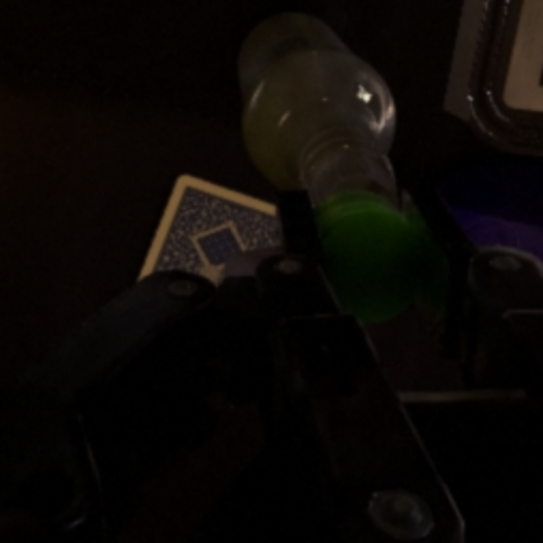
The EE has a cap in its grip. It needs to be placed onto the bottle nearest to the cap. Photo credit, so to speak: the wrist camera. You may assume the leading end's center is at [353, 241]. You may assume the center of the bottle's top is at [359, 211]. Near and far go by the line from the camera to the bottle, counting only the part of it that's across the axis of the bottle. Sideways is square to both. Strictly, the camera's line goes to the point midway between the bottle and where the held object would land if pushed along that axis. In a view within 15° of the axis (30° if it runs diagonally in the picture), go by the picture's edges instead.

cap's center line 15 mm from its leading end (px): [365, 264]
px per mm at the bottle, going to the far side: 3.8
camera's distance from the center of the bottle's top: 17.4 cm
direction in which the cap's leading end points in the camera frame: [-0.03, -0.15, 0.99]
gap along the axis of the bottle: 4.7 mm
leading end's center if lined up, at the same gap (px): [363, 219]
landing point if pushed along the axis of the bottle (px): [350, 232]

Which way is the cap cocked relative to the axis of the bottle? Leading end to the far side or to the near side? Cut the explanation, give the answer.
far side

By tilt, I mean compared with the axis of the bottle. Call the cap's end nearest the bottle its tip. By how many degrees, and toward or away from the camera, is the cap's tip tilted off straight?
8 degrees, away from the camera.

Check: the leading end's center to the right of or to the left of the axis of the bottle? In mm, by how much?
left, 4.2 mm

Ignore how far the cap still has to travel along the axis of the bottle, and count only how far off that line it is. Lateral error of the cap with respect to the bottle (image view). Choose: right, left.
Left

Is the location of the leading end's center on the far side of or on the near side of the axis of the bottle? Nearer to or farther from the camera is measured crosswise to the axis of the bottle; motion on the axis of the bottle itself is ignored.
far side

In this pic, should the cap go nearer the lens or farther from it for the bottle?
Nearer
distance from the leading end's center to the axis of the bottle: 6.0 mm
